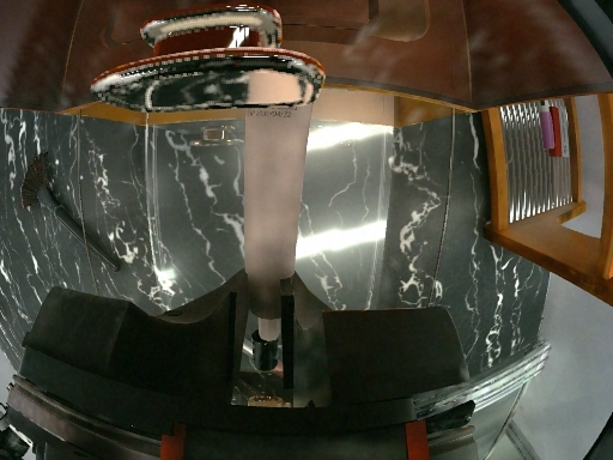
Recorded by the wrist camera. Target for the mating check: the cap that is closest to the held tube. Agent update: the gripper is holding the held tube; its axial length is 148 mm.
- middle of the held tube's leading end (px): (269, 333)
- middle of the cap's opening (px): (265, 335)
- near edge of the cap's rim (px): (265, 342)
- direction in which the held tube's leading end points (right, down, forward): [-0.08, 0.91, 0.40]
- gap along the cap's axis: 3.7 mm
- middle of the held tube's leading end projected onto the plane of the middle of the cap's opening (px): (269, 338)
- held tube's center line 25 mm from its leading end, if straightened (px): (269, 299)

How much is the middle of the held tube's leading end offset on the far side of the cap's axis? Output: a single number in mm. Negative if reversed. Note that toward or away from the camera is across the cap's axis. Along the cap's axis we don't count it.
-3.2

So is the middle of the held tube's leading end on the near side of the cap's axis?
yes

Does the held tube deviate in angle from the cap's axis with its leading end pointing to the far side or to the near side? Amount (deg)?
10 deg to the far side

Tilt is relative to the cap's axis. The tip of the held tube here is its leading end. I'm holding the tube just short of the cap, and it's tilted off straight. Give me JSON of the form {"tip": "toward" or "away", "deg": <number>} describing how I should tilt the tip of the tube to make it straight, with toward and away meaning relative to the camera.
{"tip": "toward", "deg": 10}
